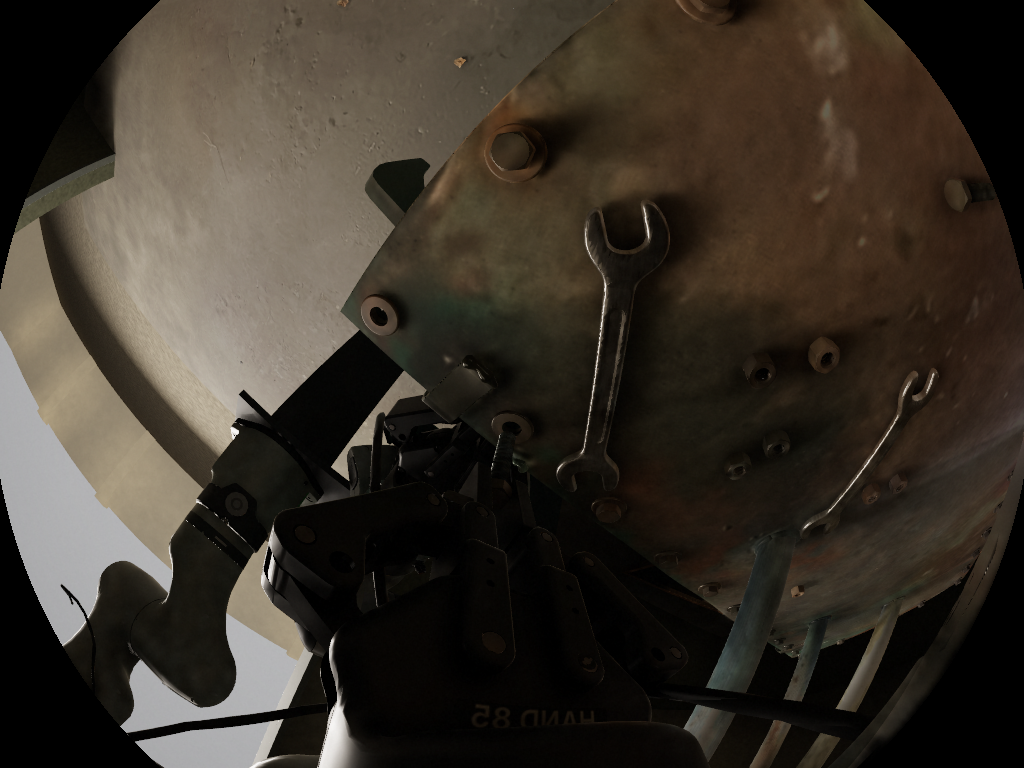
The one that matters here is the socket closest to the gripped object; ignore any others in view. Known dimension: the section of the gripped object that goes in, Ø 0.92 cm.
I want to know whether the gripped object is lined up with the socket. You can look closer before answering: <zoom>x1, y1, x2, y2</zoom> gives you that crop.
<zoom>470, 400, 570, 500</zoom>
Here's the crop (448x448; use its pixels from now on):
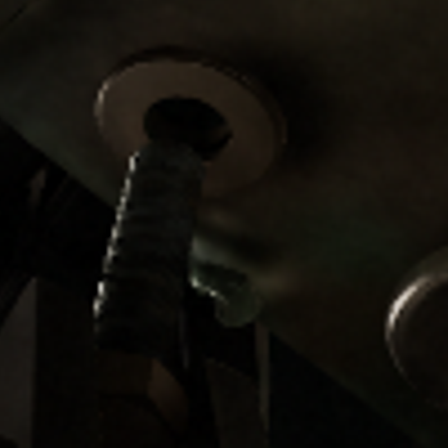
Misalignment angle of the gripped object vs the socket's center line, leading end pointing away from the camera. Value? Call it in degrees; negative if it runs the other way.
9
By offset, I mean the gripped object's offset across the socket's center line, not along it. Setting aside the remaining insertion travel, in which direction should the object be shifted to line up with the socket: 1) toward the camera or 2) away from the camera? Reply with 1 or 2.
1
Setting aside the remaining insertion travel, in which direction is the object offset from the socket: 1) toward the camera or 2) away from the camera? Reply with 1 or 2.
2
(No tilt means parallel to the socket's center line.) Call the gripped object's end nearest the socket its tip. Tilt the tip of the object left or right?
Right
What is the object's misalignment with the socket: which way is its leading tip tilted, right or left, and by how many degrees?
Left, 4 degrees
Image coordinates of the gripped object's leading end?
x=169, y=165
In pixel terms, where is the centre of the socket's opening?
x=187, y=129
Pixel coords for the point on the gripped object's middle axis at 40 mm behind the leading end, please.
x=116, y=399
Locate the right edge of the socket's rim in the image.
x=230, y=144
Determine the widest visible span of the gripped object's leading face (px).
74 px
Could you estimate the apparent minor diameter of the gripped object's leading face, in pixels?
58 px
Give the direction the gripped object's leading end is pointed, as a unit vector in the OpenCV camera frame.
[0.12, -0.48, 0.87]
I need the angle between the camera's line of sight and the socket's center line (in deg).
46°
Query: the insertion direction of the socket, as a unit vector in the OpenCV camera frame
[0.23, -0.58, 0.78]
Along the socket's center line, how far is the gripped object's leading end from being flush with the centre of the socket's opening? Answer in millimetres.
5 mm
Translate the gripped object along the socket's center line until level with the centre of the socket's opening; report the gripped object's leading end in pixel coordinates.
x=178, y=139
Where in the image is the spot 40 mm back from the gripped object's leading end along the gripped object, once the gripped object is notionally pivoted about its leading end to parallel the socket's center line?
x=78, y=425
